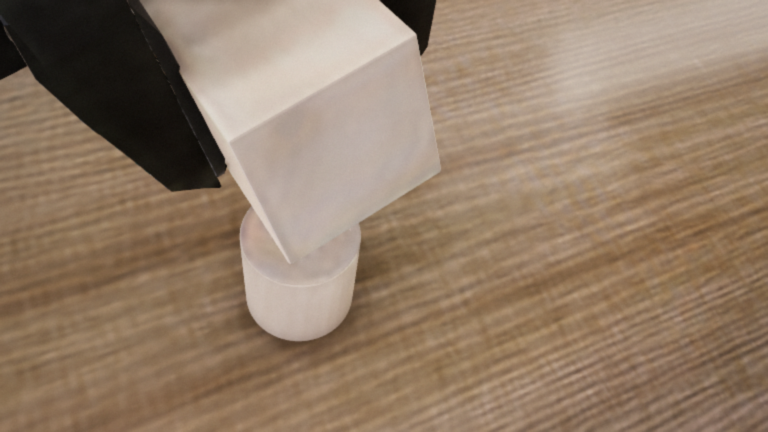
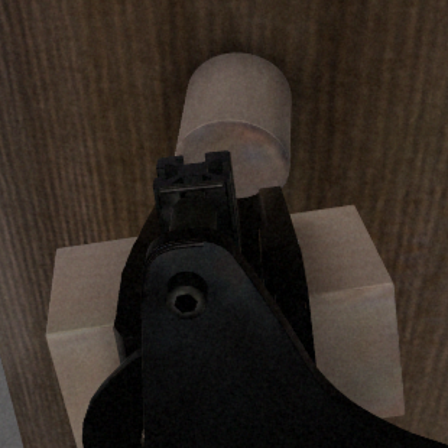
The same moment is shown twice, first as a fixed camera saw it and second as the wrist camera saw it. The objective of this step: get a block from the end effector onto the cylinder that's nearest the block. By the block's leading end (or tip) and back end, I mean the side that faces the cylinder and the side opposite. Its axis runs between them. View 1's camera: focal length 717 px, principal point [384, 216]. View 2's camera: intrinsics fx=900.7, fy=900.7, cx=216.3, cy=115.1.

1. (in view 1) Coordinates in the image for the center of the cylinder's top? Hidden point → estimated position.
[301, 232]
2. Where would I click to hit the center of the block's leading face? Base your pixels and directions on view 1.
[287, 115]
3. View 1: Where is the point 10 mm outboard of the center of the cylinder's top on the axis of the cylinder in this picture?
[301, 208]
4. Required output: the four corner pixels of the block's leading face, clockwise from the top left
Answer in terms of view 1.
[162, 67], [285, 4], [445, 174], [290, 266]
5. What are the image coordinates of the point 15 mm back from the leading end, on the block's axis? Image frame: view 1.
[263, 53]
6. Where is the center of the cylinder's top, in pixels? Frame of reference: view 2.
[231, 167]
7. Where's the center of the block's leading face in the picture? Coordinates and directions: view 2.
[216, 286]
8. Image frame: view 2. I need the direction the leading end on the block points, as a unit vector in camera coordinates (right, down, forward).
[-0.07, -0.39, 0.92]
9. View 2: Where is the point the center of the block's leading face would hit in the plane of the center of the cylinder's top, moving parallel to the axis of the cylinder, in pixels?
[230, 156]
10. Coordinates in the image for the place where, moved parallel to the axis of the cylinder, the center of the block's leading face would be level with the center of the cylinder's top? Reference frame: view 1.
[288, 237]
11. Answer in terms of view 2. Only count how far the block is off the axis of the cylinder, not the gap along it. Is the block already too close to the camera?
Yes
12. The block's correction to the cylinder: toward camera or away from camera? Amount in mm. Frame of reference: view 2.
Away from camera, 3.2 mm.
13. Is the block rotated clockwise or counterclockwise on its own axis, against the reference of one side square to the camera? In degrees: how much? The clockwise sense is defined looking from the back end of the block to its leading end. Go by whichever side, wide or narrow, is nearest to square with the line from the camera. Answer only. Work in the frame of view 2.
1 deg counterclockwise
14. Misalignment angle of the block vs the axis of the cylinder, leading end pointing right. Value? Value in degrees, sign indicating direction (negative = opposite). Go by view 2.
-8
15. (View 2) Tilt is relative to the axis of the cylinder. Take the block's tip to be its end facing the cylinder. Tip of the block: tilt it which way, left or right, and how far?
8° to the right
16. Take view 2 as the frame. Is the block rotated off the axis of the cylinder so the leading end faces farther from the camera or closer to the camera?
farther
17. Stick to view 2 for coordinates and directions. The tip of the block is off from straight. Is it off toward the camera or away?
away
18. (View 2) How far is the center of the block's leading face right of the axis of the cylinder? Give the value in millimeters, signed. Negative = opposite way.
-0.4
